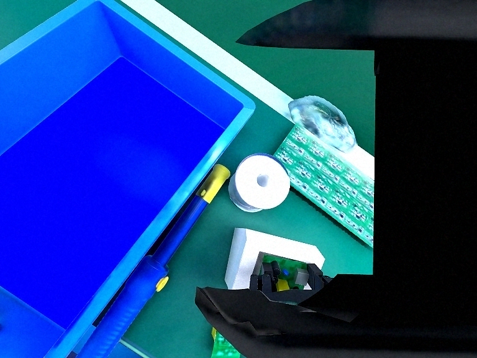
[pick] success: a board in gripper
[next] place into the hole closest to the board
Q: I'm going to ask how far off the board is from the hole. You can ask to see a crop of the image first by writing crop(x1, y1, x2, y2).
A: crop(230, 220, 340, 330)
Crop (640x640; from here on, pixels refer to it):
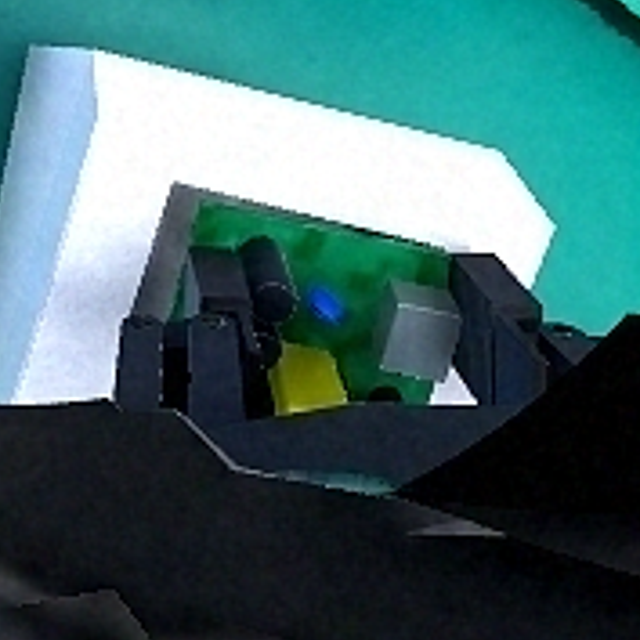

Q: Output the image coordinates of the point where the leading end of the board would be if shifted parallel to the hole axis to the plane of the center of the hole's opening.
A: (306, 309)

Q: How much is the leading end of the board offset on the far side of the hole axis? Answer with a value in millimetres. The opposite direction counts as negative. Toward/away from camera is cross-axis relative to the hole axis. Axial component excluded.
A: 2

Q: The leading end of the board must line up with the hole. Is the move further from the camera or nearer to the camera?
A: nearer

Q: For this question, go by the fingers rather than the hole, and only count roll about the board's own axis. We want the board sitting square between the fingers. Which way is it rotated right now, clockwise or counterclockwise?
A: Right now it's rotated clockwise, by 11°.

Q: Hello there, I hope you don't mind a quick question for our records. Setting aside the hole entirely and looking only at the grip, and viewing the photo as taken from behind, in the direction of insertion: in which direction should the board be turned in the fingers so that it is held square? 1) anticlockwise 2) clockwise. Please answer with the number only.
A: 1

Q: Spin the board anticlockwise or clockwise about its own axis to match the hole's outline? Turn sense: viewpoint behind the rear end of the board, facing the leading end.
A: clockwise

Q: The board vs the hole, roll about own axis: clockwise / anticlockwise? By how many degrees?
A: anticlockwise, 3°

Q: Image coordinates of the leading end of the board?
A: (309, 319)

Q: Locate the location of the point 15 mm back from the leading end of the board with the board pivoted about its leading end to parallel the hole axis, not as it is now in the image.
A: (330, 383)

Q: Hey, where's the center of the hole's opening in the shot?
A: (278, 307)

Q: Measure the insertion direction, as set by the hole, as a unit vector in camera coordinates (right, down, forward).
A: [0.00, -0.20, 0.98]

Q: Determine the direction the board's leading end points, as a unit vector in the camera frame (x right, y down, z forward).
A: [0.01, -0.18, 0.98]

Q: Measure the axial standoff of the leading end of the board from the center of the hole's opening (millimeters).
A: 3 mm

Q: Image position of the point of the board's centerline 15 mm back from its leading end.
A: (329, 382)
